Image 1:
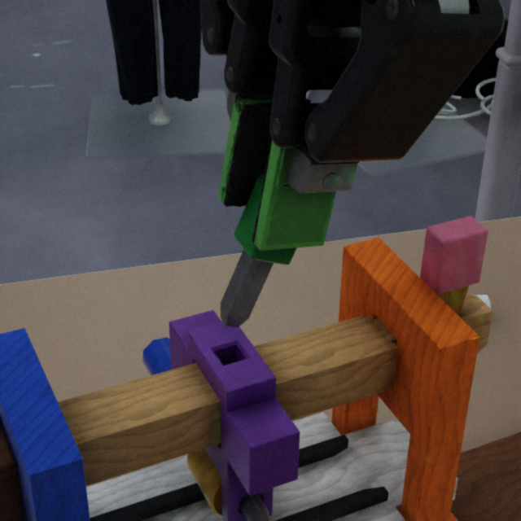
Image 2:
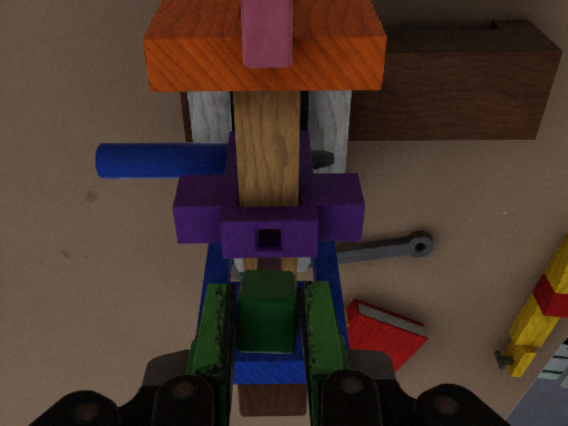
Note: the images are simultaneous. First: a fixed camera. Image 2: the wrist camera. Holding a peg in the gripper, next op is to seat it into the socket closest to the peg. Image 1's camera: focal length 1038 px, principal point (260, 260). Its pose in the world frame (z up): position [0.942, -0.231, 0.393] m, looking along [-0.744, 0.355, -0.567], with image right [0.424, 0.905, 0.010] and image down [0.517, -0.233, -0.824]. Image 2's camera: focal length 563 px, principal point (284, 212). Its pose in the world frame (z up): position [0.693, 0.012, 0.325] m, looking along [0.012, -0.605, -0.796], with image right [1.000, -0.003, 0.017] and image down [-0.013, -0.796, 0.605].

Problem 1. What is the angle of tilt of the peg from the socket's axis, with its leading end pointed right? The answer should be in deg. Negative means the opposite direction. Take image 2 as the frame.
1

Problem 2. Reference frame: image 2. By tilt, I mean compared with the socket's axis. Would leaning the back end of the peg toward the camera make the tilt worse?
Yes
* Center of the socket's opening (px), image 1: (230, 352)
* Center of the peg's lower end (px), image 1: (229, 323)
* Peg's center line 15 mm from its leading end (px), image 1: (245, 285)
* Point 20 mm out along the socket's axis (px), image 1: (229, 306)
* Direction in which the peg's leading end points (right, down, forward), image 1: [-0.38, 0.85, 0.37]
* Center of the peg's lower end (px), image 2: (269, 264)
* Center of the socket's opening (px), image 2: (269, 239)
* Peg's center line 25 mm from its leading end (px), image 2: (268, 290)
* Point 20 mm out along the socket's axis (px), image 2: (269, 277)
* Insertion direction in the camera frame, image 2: [-0.02, -0.60, 0.80]
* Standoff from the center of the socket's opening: 13.0 mm
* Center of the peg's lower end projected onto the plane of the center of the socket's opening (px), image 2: (269, 240)
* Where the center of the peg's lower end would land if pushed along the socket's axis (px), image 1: (229, 353)
